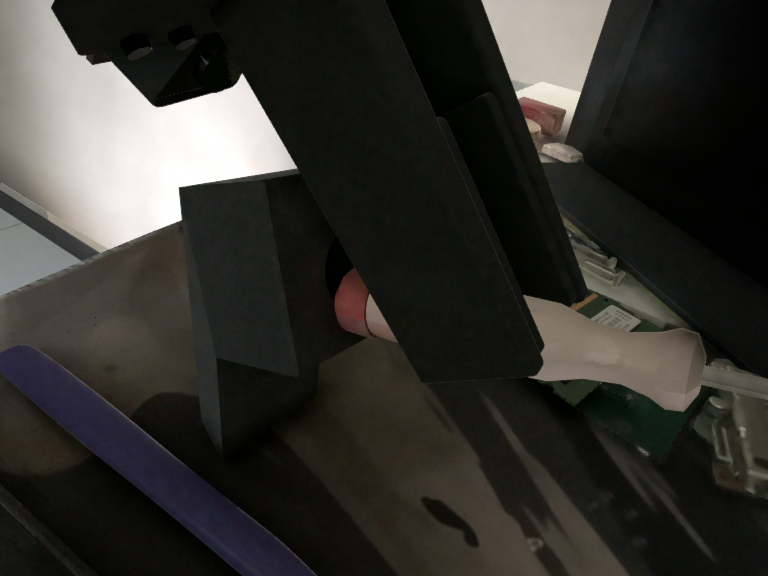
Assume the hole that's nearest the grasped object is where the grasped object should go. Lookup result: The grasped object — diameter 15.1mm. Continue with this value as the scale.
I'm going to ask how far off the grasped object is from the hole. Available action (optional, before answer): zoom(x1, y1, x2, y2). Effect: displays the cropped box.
zoom(280, 90, 630, 440)
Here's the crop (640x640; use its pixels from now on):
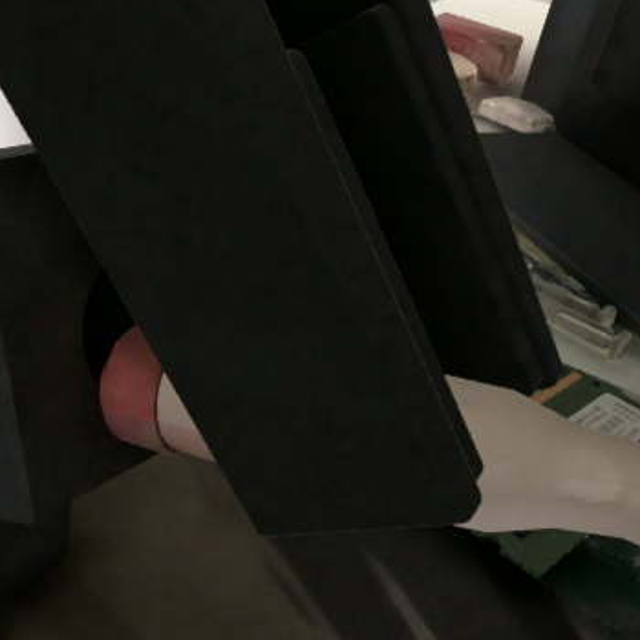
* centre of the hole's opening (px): (138, 328)
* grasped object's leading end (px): (131, 380)
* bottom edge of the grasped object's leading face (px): (121, 439)
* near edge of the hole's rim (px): (82, 321)
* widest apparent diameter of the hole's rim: 159 px
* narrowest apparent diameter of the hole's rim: 104 px
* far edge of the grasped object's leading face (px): (165, 381)
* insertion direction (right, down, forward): [-0.79, -0.07, 0.62]
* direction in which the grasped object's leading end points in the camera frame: [-0.82, -0.16, 0.55]
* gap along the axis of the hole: 0.7 mm
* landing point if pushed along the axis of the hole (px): (126, 379)
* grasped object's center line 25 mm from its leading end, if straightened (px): (306, 398)
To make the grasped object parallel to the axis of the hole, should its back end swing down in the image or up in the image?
up
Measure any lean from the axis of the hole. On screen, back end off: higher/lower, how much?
Lower, 5°
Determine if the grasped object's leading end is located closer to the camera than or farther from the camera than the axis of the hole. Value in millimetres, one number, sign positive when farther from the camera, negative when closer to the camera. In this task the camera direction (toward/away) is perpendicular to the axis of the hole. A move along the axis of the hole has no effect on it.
-1.3
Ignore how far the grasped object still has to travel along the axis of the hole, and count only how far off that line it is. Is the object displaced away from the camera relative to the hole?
No
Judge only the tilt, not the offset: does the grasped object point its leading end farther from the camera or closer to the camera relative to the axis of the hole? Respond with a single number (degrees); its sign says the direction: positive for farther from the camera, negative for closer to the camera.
-5
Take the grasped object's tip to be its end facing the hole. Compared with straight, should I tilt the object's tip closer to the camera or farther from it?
Farther from the camera.
